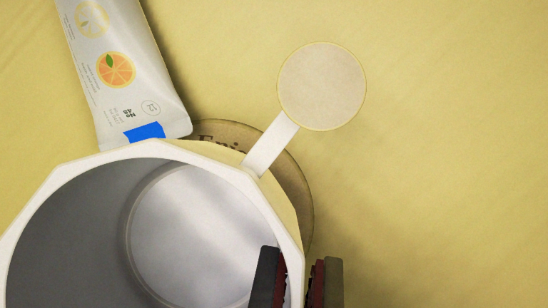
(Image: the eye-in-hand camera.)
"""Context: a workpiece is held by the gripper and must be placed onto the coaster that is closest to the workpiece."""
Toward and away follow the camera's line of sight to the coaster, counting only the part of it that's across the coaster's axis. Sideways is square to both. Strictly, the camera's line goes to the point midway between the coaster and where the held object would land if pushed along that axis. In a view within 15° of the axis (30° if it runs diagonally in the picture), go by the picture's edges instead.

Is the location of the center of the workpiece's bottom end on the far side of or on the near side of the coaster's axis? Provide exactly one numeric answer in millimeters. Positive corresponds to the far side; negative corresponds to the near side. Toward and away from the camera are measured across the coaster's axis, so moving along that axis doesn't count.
0

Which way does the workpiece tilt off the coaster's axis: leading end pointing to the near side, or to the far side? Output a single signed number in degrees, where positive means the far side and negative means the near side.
8

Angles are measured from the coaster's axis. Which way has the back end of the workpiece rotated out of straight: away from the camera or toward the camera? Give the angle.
Toward the camera, 8°

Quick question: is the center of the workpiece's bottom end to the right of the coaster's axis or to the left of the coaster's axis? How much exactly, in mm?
0 mm

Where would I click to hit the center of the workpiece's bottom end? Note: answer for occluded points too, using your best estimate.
[203, 236]

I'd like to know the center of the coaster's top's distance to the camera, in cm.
28.6 cm

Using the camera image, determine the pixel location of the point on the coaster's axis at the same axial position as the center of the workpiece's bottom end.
[203, 237]

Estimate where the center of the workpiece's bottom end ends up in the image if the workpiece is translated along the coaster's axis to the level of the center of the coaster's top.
[214, 218]
